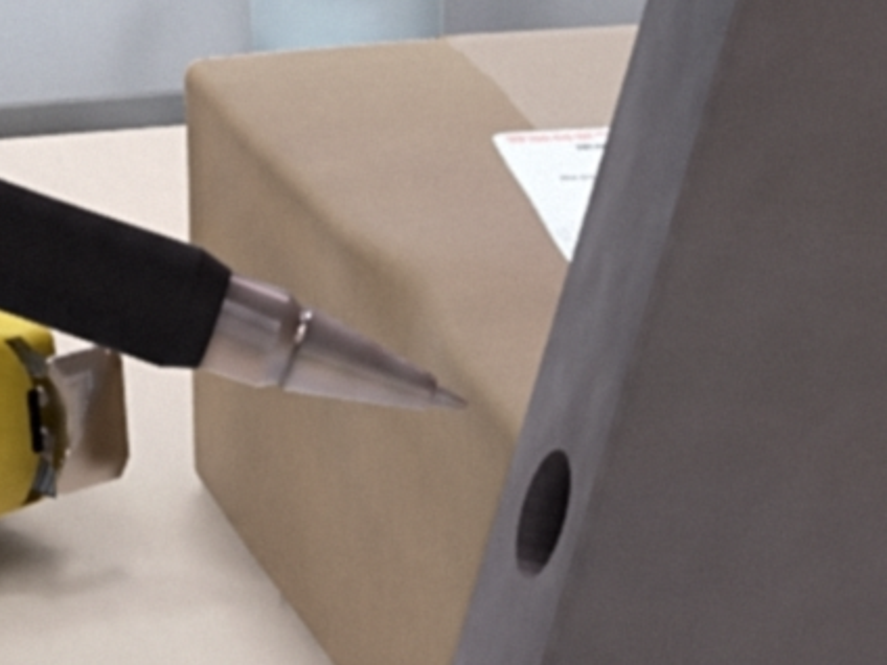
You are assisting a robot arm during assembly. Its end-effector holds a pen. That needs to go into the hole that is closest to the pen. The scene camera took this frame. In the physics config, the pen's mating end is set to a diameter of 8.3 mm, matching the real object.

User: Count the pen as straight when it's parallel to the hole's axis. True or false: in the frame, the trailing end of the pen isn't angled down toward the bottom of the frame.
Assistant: True

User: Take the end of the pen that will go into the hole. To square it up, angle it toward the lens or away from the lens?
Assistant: Away from the lens

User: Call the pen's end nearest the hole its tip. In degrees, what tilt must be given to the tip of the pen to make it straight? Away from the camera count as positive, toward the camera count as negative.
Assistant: +12°

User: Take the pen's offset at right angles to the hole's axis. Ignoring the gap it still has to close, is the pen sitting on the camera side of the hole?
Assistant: Yes

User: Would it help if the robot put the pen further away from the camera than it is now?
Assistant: Yes

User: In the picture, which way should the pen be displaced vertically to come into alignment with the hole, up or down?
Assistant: Down
